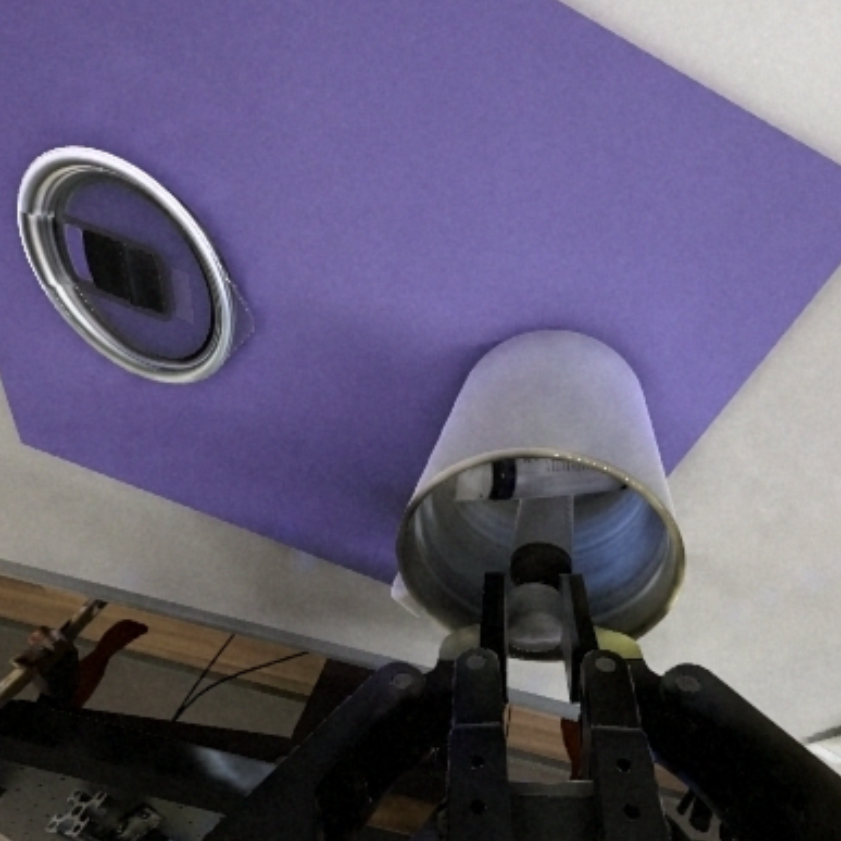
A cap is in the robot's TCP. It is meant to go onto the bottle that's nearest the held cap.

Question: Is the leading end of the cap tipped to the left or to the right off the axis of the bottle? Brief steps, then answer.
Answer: Leading end at (533, 603)
10 mm back along its center line: (534, 625)
If it were straight, that would be at (531, 625)
The difference has a component of 3.1 px to the right
At about 2.96 px/mm, that's 3.1 / 2.96 = 1.0 mm
Its tail end leans asin(1.0 / 10) = 6° that way, so its leading end points to the left
=> Left
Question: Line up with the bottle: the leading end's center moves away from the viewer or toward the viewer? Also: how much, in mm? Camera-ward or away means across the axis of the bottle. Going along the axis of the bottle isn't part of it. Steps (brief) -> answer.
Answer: Leading end at (533, 603), bottle at (538, 592)
Gap along the axis ≈ 4.8 mm
Pushed straight on, it lands at (534, 593)
Its miss has a component of 1.4 px away from the viewer
Scale that way ≈ 1.91 px/mm
Offset = 1.4 / 1.91 = 0.7 mm
=> Toward, 0.7 mm
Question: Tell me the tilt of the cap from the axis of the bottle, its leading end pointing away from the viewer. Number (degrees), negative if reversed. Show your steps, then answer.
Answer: Leading end at (533, 603)
10 mm back along its center line: (534, 625)
If it were straight, that would be at (531, 625)
The difference has a component of 0.1 px away from the viewer
At about 1.92 px/mm, that's 0.1 / 1.92 = 0.1 mm
Its tail end leans asin(0.1 / 10) = 1° that way, so its leading end points toward the viewer
=> -1
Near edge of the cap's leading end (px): (535, 582)
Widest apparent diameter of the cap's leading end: 60 px
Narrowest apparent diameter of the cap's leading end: 40 px
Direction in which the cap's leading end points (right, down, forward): [0.04, -0.64, 0.77]
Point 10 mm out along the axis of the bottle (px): (536, 613)
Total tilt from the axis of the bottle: 6 degrees
